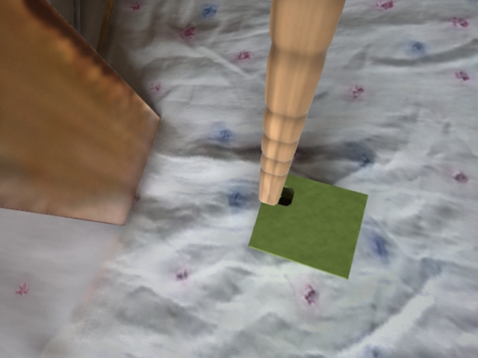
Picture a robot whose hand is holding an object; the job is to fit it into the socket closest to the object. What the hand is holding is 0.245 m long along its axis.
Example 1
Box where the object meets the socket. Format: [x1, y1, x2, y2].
[230, 140, 330, 240]
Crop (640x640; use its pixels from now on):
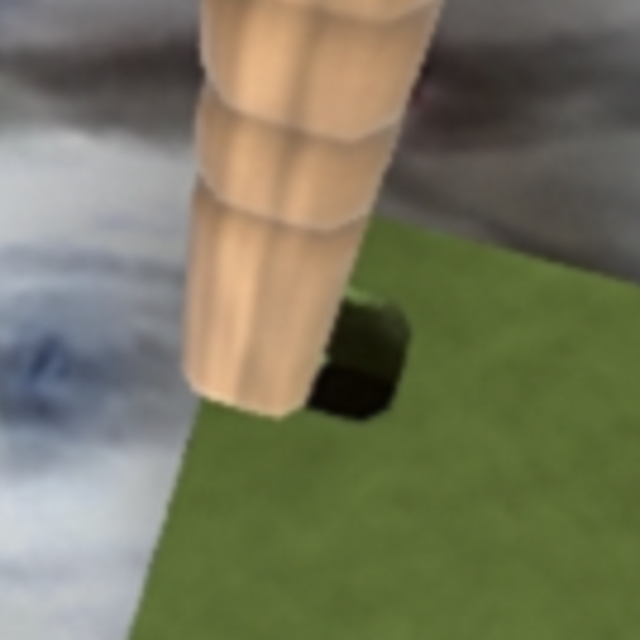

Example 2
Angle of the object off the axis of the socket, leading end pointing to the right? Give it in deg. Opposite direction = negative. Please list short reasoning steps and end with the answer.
Leading end at (254, 348)
30 mm back along its center line: (299, 129)
If it were straight, that would be at (206, 206)
The difference has a component of 94.2 px to the right
At about 26.65 px/mm, that's 94.2 / 26.65 = 3.5 mm
Its back end leans asin(3.5 / 30) = 7° that way, so its leading end points to the left
Answer: -7

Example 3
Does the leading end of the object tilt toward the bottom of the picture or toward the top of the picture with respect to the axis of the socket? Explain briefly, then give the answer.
Leading end at (254, 348)
30 mm back along its center line: (299, 129)
If it were straight, that would be at (206, 206)
The difference has a component of 75.4 px toward the top of the picture
At about 25.56 px/mm, that's 75.4 / 25.56 = 2.9 mm
Its back end leans asin(2.9 / 30) = 6° that way, so its leading end points toward the bottom of the picture
Answer: down

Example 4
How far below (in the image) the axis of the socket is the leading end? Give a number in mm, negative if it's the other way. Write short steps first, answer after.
Leading end at (254, 348), socket at (339, 350)
Gap along the axis ≈ 15.3 mm
Pushed straight in, it lands at (269, 392)
Its miss has a component of 39.8 px toward the bottom of the picture
Scale that way ≈ 16.27 px/mm
Offset = 39.8 / 16.27 = 2.4 mm
Answer: +2.4
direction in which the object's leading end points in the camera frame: [0.04, 0.33, 0.94]
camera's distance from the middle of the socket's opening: 11.5 cm
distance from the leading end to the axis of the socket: 5.0 mm
